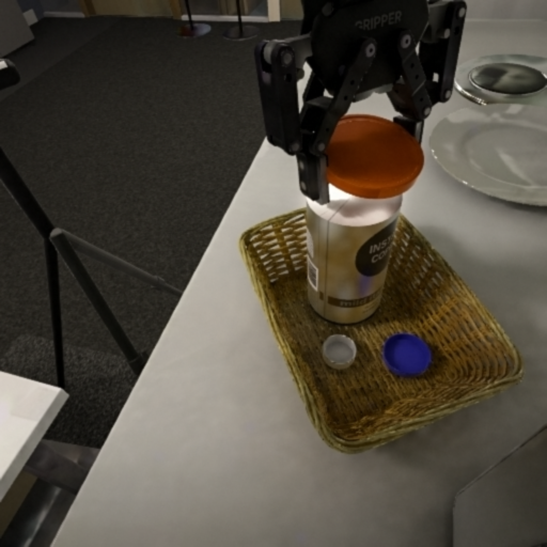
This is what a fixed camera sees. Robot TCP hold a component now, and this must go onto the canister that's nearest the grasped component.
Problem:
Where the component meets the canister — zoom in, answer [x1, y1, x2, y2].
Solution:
[270, 70, 480, 280]
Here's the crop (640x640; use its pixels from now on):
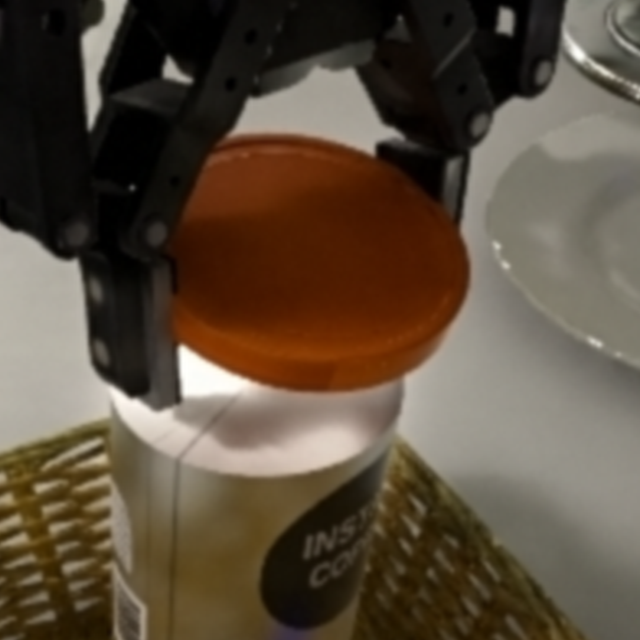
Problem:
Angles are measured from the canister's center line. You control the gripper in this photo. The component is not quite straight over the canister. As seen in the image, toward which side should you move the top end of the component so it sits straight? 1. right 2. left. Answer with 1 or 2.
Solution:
2
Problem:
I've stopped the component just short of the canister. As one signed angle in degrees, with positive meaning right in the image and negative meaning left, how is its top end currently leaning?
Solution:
10°
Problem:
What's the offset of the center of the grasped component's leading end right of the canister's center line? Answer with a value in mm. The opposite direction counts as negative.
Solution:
+6
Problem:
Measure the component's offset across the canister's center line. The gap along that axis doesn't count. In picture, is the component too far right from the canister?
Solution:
Yes
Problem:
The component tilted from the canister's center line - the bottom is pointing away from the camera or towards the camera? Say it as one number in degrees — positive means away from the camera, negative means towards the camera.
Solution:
+7
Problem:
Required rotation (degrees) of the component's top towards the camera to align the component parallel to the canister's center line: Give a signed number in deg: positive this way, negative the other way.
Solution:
-7
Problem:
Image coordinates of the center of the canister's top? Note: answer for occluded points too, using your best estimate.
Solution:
[254, 377]
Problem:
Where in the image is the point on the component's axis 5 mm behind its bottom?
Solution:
[296, 254]
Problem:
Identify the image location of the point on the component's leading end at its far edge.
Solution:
[304, 170]
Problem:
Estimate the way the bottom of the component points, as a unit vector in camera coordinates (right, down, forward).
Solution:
[-0.07, 0.53, 0.84]
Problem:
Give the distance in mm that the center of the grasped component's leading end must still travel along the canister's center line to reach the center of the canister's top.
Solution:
29 mm
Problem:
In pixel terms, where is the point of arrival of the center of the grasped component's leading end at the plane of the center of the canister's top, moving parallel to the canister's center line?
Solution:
[278, 374]
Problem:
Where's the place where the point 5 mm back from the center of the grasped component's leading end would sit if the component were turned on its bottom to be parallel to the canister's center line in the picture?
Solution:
[293, 252]
